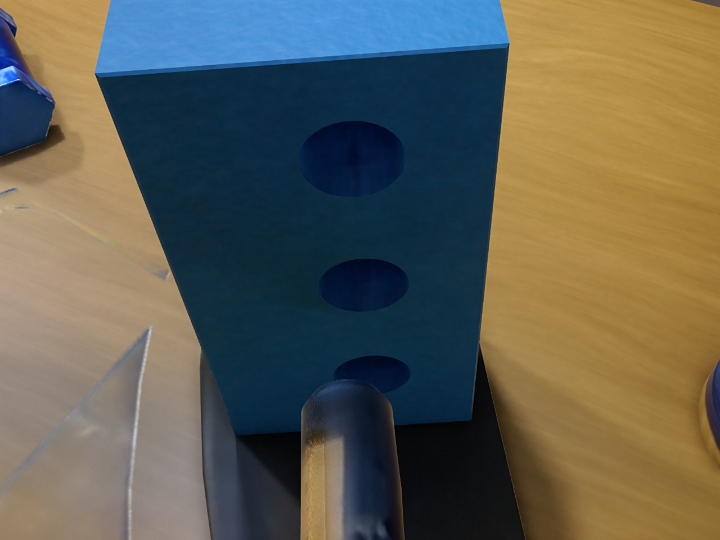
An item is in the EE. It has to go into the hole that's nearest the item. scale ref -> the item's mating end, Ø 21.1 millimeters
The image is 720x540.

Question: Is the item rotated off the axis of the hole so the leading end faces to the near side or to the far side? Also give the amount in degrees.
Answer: 10° to the far side
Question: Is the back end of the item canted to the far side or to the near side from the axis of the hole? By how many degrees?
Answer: 10° to the near side
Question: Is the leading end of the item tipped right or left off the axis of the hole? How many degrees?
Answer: 0°
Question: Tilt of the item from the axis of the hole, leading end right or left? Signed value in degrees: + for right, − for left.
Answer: 0
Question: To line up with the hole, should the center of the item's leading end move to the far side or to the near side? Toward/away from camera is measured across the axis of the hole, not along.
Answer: near side
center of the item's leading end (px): [346, 400]
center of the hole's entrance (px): [363, 286]
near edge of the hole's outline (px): [362, 258]
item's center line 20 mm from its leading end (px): [349, 475]
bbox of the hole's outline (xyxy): [318, 258, 409, 311]
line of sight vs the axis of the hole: 54°
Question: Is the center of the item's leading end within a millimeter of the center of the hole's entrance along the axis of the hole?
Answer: no
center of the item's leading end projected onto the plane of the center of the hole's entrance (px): [342, 294]
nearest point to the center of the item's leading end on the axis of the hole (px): [369, 392]
